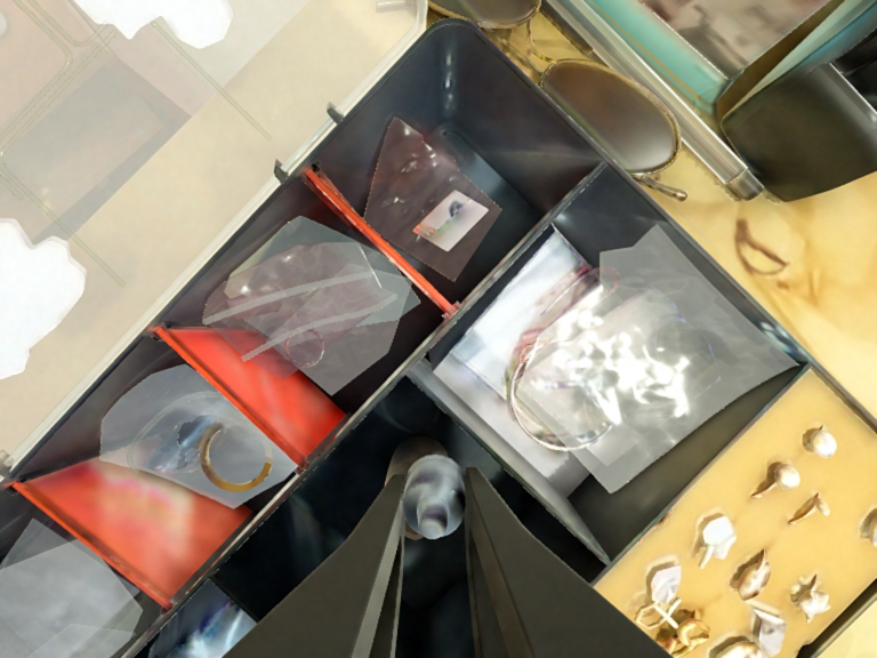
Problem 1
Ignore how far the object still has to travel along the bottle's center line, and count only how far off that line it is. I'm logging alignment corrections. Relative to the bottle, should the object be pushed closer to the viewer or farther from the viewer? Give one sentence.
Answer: It should be pushed farther from the viewer.
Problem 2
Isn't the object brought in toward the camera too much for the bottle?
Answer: Yes
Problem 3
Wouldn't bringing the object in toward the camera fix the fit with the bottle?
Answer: No
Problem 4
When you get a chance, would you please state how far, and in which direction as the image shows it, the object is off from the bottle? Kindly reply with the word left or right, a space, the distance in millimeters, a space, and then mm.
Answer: right 5 mm
